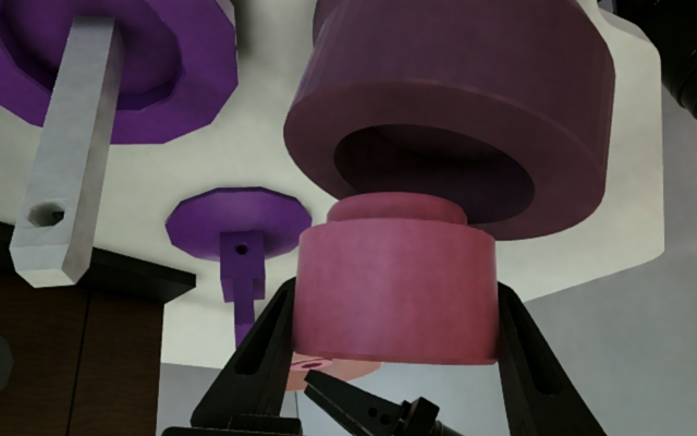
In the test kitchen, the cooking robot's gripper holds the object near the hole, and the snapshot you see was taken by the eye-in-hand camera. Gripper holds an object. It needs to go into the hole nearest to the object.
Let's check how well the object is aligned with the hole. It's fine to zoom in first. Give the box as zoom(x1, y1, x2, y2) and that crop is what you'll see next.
zoom(260, 10, 680, 430)
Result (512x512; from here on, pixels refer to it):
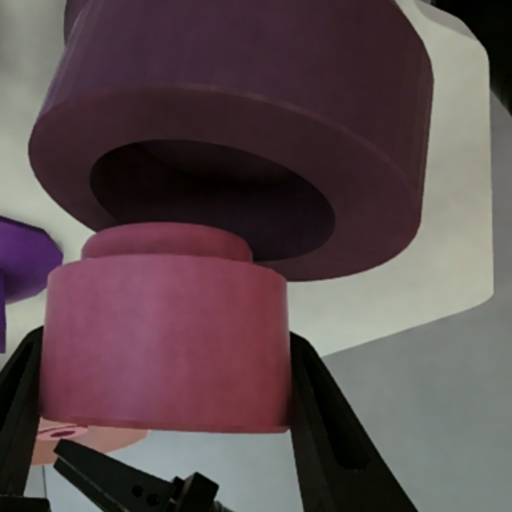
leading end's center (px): (165, 248)
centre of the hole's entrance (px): (204, 211)
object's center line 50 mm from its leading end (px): (161, 403)
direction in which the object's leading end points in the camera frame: [0.05, -0.96, 0.27]
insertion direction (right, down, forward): [0.28, -0.90, 0.32]
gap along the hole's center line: 11.3 mm
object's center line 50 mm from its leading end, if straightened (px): (124, 396)
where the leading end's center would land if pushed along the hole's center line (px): (173, 218)
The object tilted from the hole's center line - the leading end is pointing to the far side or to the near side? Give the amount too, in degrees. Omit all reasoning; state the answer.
near side, 5°
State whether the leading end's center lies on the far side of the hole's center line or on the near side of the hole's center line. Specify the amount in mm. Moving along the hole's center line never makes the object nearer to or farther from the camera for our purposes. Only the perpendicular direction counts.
far side, 11.0 mm
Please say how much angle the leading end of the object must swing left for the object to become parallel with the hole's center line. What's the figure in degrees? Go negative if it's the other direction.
-13
